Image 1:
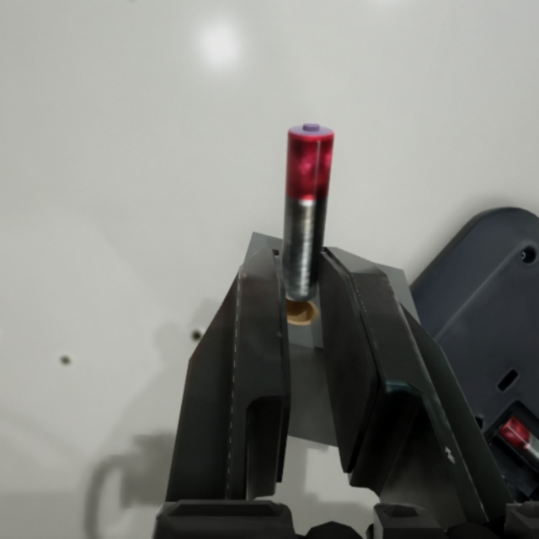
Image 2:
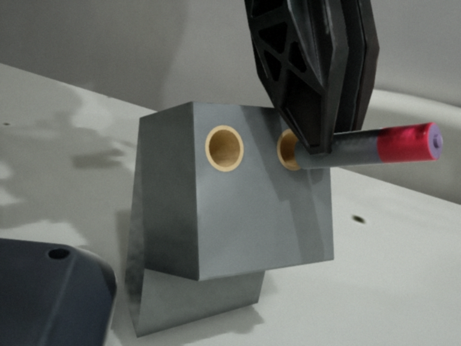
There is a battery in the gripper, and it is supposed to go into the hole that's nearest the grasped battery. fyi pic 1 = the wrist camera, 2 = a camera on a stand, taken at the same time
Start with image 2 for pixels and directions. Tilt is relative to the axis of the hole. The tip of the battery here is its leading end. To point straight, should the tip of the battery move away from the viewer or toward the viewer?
away
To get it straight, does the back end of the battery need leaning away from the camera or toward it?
Toward the camera
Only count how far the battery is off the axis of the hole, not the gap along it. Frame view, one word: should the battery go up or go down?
up
